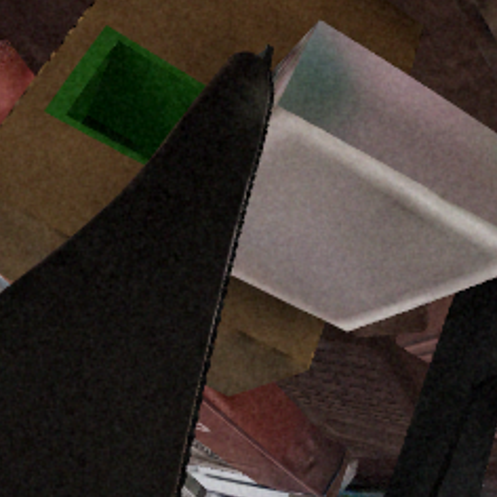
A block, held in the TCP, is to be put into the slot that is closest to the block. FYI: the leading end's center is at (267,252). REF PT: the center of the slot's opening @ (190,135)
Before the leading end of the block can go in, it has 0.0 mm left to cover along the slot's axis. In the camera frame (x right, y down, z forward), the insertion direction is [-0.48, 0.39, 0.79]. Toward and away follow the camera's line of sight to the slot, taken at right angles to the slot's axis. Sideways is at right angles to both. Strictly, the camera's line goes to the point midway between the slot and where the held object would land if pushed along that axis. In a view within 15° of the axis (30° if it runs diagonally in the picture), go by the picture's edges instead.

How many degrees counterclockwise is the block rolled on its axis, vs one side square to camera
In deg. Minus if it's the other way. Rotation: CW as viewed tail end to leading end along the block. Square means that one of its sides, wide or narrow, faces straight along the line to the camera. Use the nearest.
30
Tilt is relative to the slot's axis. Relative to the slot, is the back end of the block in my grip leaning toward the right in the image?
Yes
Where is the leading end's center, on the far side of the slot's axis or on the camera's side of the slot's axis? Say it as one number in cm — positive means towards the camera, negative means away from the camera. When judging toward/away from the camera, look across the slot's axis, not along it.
0.6
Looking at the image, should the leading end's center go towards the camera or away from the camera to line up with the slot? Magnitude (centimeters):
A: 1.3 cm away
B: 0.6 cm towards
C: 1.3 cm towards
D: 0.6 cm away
D
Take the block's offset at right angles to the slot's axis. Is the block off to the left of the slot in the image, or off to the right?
It's off to the right.
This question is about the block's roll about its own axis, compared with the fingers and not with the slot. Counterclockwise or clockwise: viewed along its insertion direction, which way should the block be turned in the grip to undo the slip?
It should be turned counterclockwise in the grip.
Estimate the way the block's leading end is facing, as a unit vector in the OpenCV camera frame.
[-0.49, 0.36, 0.79]
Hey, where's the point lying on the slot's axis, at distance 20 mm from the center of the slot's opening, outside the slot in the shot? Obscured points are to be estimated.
(236,71)
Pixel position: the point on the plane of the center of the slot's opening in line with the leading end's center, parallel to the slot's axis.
(267,252)
